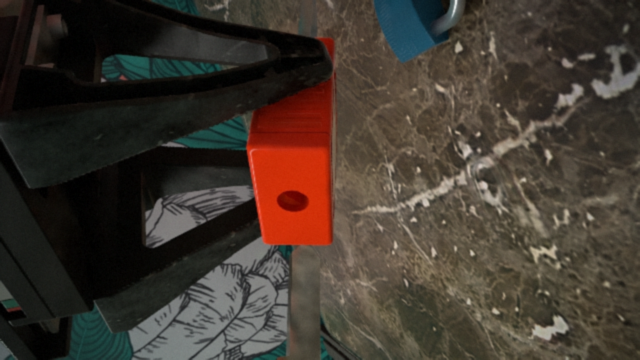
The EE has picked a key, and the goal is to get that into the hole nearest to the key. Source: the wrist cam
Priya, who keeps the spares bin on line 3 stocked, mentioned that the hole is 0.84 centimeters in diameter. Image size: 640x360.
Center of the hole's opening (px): (292, 201)
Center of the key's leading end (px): (304, 247)
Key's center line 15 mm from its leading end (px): (303, 302)
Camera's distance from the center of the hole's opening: 15.4 cm
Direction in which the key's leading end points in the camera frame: [0.00, -0.75, 0.66]
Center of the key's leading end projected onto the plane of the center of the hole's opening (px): (308, 202)
